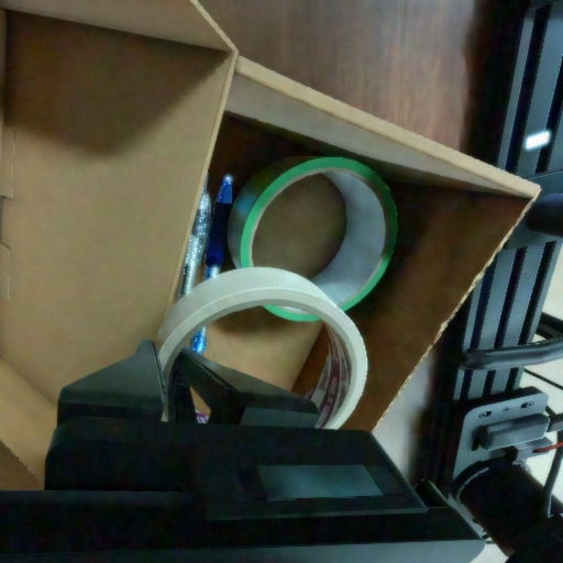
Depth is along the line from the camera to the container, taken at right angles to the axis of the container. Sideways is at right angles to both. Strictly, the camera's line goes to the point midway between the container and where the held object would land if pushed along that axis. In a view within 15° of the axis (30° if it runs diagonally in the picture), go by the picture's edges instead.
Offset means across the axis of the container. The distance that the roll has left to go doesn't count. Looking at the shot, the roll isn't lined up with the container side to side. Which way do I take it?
Right
